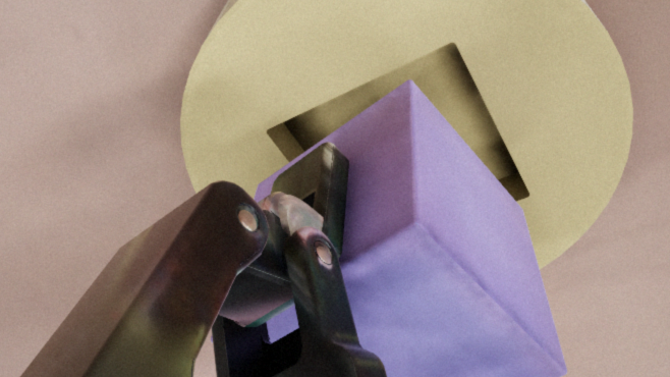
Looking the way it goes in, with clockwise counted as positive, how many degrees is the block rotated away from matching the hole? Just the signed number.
-11
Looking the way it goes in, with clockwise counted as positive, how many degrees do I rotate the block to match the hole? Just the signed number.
+11
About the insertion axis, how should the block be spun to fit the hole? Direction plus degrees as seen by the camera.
CW 11°
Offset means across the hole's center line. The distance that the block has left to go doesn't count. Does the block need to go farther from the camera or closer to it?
Closer to the camera, by 3 mm.
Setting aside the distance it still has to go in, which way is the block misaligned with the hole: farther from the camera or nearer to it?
Farther
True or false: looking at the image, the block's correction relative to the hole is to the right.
True
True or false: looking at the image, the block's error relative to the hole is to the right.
False
